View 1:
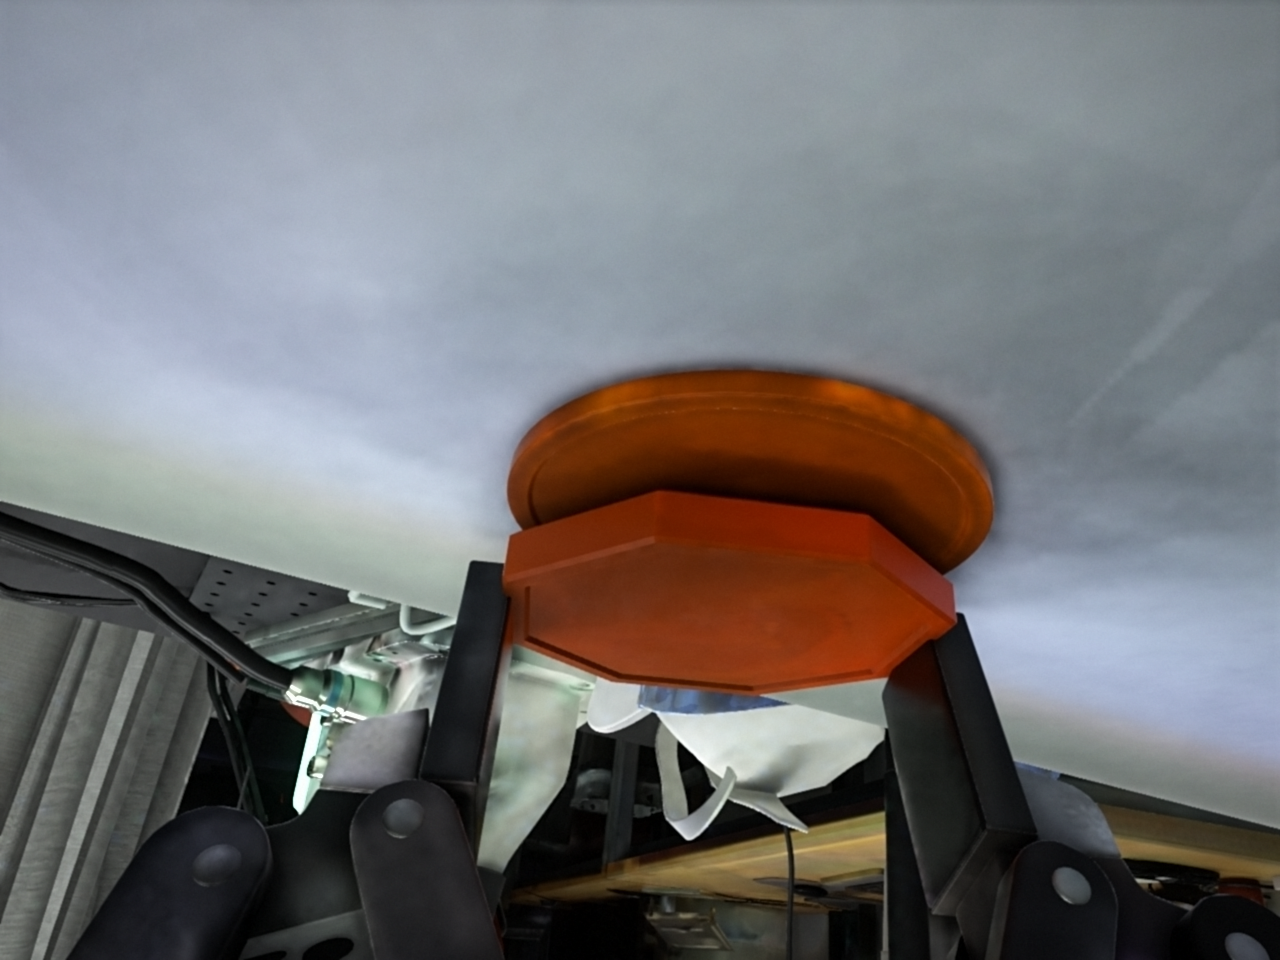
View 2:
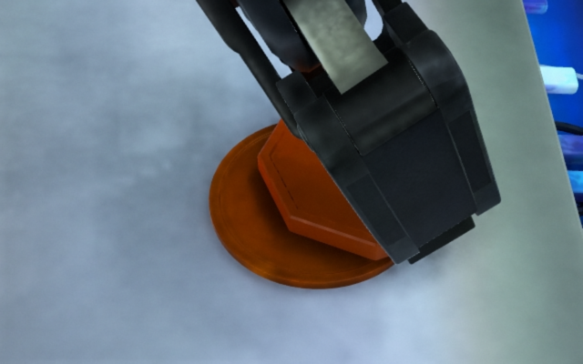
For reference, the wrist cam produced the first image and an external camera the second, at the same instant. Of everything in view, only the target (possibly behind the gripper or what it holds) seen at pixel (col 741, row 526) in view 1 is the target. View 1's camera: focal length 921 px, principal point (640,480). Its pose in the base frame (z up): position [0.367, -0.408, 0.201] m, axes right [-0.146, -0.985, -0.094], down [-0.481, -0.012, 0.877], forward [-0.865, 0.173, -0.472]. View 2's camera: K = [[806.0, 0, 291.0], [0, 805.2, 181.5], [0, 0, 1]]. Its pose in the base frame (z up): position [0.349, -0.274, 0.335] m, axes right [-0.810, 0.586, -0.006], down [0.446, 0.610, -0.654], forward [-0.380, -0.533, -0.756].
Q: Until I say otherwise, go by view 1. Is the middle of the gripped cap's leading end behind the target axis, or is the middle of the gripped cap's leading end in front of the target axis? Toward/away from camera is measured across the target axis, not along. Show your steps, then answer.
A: View 1: leading end at (717,589), target at (741,526)
View 2: leading end at (368,171), target at (317,193)
Let g be the gap along the axis, d the offset away from view 1's camera, and s the offset to the right in view 1
s ≈ -3.0 mm
In view 1 it looks 10.0 mm out along the axis: 0.9 g + 0.43 d + 0.01 s = 10.0
In view 2 it looks 15.8 mm across the axis (right is positive): 0.83 d - 0.55 s = 15.8
Solving: g = 3.0 mm, d = 17.0 mm
=> behind
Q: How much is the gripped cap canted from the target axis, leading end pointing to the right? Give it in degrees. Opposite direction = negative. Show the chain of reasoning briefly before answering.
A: Leading end at (717,589)
10 mm back along its center line: (714,651)
If it were straight, that would be at (713,651)
The difference has a component of 1.2 px to the right
At about 6.69 px/mm, that's 1.2 / 6.69 = 0.2 mm
Its tail end leans asin(0.2 / 10) = 1° that way, so its leading end points to the left
=> -1
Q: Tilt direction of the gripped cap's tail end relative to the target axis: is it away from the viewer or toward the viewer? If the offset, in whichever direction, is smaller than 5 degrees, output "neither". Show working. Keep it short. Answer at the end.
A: Leading end at (717,589)
10 mm back along its center line: (714,651)
If it were straight, that would be at (713,651)
The difference has a component of 0.1 px toward the viewer
At about 2.09 px/mm, that's 0.1 / 2.09 = 0.0 mm
Its tail end leans asin(0.0 / 10) = 0° that way
=> neither
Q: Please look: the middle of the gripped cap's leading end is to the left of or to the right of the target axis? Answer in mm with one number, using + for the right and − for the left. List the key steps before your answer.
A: Leading end at (717,589), target at (741,526)
Gap along the axis ≈ 3.0 mm
Pushed straight on, it lands at (718,572)
Its miss has a component of 20.5 px to the left
Scale that way ≈ 6.77 px/mm
Offset = 20.5 / 6.77 = 3.0 mm
=> -3.0
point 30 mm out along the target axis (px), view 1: (731,742)
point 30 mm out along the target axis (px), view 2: (319,124)
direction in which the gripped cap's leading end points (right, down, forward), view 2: [0.02, 0.66, 0.75]
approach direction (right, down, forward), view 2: [0.01, 0.65, 0.76]
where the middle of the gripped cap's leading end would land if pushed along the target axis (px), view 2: (368,177)
